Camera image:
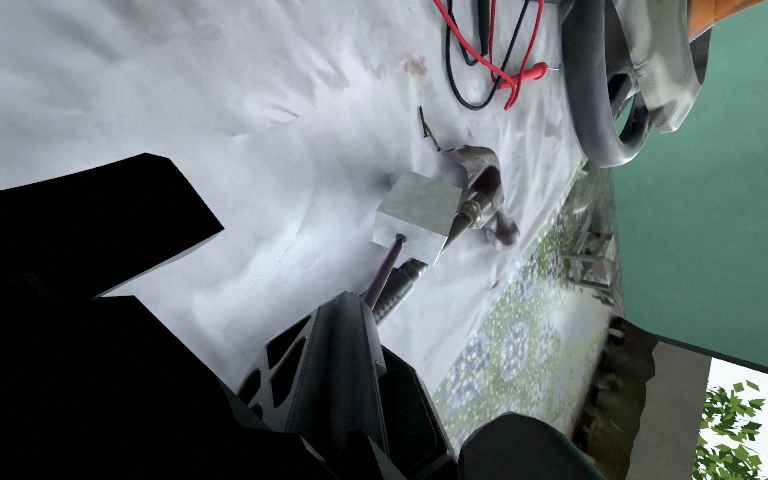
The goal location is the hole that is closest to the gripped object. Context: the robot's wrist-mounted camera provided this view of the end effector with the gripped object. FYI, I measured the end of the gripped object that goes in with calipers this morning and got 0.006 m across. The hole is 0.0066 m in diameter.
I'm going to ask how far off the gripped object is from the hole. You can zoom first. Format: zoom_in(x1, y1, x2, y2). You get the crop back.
zoom_in(350, 210, 450, 310)
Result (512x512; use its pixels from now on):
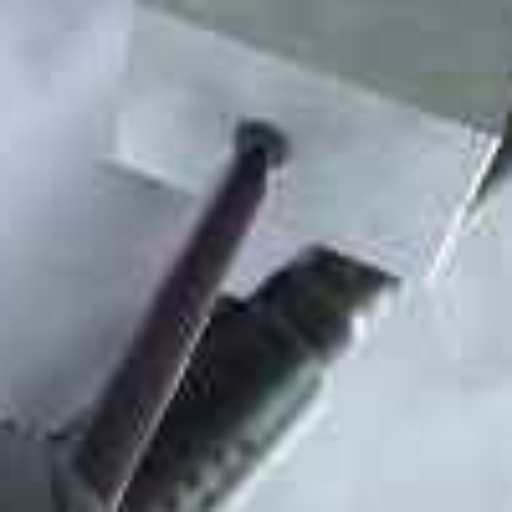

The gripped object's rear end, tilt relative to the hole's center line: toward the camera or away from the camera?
away

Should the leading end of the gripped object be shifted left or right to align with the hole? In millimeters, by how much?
right, 0.1 mm

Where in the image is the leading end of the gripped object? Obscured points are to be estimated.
(256, 152)

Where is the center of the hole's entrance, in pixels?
(260, 144)

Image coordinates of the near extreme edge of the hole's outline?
(271, 124)

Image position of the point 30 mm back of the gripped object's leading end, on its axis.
(138, 383)

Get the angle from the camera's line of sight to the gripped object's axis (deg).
50°

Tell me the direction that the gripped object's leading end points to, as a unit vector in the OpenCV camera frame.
[0.39, -0.68, 0.62]

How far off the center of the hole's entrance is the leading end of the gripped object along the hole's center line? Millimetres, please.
1.1 mm

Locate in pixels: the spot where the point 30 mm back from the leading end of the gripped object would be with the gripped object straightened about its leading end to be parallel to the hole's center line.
(141, 373)

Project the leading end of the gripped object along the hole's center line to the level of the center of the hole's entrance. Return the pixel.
(259, 145)

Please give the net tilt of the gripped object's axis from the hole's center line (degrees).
3°

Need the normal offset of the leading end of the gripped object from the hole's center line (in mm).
0.2 mm
